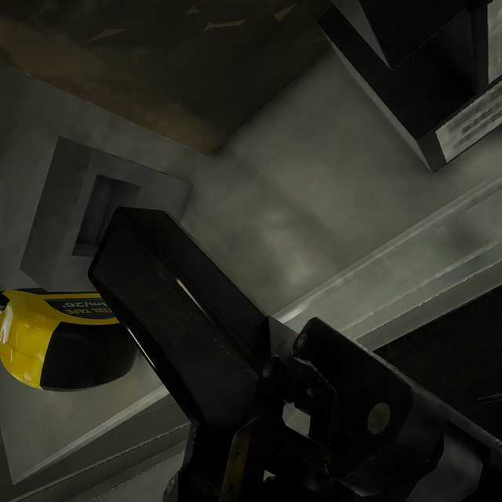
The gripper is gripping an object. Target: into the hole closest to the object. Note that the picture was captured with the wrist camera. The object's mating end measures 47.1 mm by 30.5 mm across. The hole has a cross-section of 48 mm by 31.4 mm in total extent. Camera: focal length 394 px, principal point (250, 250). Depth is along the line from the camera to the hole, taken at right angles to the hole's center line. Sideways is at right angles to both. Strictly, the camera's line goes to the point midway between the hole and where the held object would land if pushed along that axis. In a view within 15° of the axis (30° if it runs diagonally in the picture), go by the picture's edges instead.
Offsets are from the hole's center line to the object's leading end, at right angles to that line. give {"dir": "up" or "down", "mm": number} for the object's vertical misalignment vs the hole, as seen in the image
{"dir": "down", "mm": 5}
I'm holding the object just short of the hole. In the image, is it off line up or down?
down
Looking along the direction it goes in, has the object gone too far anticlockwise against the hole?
Yes
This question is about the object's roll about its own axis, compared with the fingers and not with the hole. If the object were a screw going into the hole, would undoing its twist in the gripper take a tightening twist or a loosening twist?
It would take a tightening twist of 8 degrees.
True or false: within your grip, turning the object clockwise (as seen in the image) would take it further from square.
False
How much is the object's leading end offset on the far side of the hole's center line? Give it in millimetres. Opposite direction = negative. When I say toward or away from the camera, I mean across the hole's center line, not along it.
-2
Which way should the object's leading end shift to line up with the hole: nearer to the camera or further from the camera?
Further
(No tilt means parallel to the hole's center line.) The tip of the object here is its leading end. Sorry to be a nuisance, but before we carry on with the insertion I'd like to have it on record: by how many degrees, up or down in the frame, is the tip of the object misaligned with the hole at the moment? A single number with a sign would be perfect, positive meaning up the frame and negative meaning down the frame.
+16°
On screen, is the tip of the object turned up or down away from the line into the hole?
up
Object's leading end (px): (125, 240)
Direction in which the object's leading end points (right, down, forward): [-0.65, -0.61, 0.45]
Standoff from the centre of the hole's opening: 23 mm
